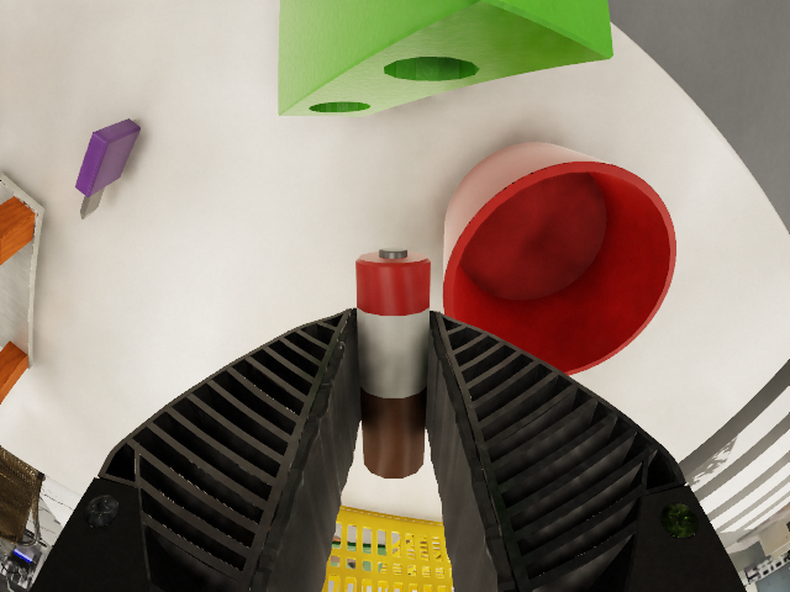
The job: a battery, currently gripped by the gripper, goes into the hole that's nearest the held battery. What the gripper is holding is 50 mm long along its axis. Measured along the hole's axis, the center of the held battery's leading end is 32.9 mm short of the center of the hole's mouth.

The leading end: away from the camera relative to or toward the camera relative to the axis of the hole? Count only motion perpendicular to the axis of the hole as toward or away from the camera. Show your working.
Leading end at (393, 248), hole at (431, 70)
Gap along the axis ≈ 32.9 mm
Pushed straight in, it lands at (390, 75)
Its miss has a component of 4.8 px away from the camera
Scale that way ≈ 1.39 px/mm
Offset = 4.8 / 1.39 = 3.5 mm
=> away
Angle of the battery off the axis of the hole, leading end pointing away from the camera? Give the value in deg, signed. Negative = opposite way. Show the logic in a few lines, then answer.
Leading end at (393, 248)
50 mm back along its center line: (393, 461)
If it were straight, that would be at (396, 458)
The difference has a component of 3.1 px toward the camera
At about 2.68 px/mm, that's 3.1 / 2.68 = 1.2 mm
Its tail end leans asin(1.2 / 50) = 1° that way, so its leading end points away from the camera
=> 1
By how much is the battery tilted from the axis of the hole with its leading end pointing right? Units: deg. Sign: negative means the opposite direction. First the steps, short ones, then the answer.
Leading end at (393, 248)
50 mm back along its center line: (393, 461)
If it were straight, that would be at (396, 458)
The difference has a component of 2.7 px left
At about 4.2 px/mm, that's 2.7 / 4.2 = 0.6 mm
Its tail end leans asin(0.6 / 50) = 1° that way, so its leading end points right
=> 1
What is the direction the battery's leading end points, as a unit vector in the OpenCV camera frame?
[0.00, -0.96, -0.27]
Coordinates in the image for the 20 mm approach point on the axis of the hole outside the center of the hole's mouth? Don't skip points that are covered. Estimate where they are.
(432, 180)
